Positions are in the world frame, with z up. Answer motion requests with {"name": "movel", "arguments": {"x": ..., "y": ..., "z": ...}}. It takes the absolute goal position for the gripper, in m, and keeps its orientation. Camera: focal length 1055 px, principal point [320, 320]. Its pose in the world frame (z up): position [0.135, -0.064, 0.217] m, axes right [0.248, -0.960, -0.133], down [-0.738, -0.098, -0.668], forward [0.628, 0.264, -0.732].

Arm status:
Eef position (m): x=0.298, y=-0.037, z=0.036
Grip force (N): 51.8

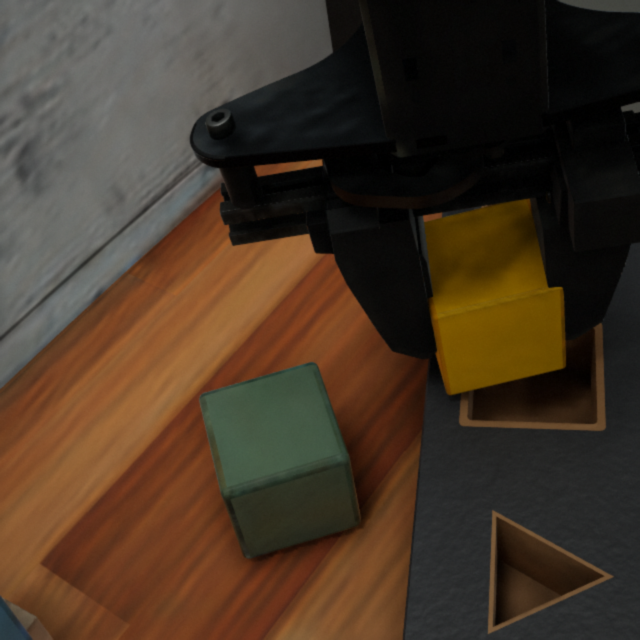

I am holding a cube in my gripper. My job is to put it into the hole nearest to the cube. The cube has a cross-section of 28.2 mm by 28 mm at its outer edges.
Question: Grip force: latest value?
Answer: 51.8 N
